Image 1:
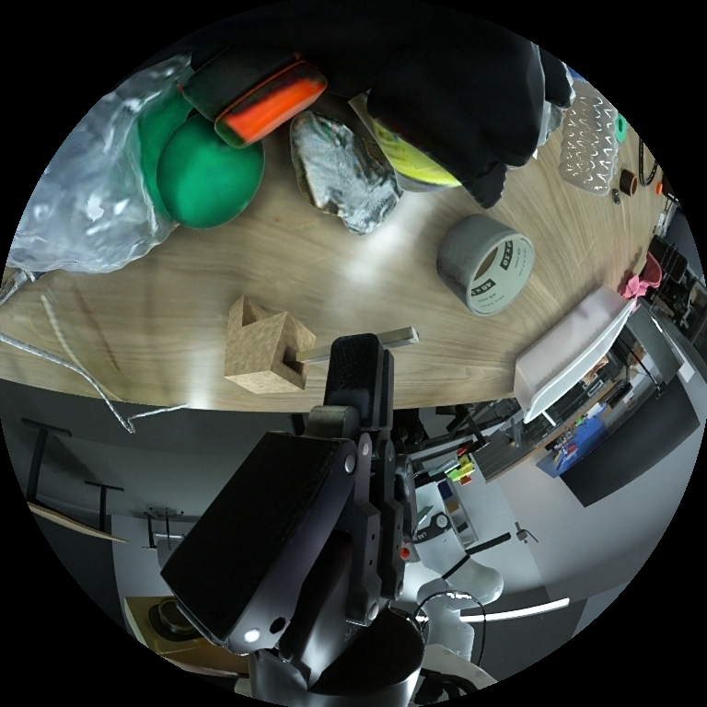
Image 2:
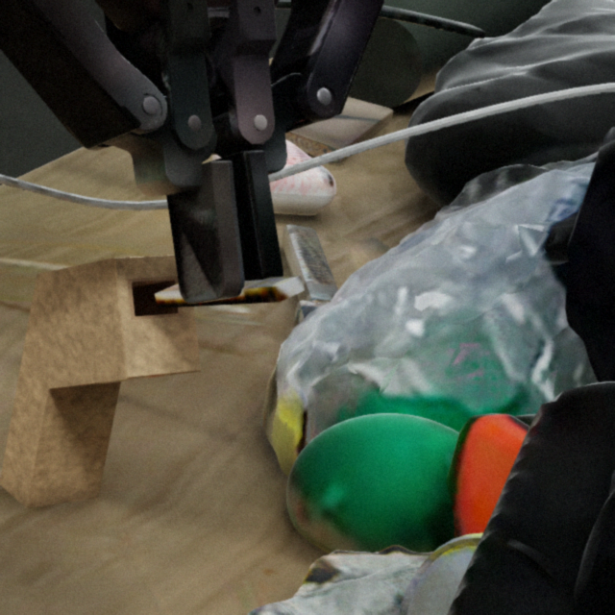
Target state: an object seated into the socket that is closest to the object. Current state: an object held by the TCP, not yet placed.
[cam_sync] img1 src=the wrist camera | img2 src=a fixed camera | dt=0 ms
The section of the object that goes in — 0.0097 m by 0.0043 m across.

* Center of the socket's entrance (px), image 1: (294, 360)
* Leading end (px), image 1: (302, 359)
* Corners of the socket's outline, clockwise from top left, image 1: (286, 345), (305, 358), (301, 375), (281, 362)
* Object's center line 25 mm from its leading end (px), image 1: (345, 349)
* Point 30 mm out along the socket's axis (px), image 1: (343, 352)
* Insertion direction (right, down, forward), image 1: [-0.87, 0.13, 0.48]
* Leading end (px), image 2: (167, 295)
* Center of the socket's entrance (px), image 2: (155, 297)
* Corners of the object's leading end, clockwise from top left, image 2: (152, 293), (177, 283), (182, 297), (156, 308)
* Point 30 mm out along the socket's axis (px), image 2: (218, 286)
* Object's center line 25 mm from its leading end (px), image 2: (219, 292)
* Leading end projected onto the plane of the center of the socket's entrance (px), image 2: (155, 297)
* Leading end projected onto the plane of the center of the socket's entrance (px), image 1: (293, 360)
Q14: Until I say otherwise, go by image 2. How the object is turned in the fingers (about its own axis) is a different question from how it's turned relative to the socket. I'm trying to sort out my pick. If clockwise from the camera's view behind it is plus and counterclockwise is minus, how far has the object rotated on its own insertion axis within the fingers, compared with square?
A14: -12°
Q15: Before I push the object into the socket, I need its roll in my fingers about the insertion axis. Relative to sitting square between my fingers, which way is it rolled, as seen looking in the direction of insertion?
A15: Counterclockwise
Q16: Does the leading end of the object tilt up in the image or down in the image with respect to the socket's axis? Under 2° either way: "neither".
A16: Up
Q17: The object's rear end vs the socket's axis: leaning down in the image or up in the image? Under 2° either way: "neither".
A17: Down
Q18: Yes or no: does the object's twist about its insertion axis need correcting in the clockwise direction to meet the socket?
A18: Yes
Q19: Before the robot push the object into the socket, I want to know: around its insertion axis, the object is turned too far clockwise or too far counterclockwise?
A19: Too far counterclockwise
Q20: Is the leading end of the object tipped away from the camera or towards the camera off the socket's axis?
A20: Away
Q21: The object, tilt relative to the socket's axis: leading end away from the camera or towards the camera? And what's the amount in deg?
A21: 2° away
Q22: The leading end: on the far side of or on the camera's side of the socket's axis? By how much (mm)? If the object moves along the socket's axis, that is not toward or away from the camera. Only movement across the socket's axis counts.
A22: 0.1 mm to the far side
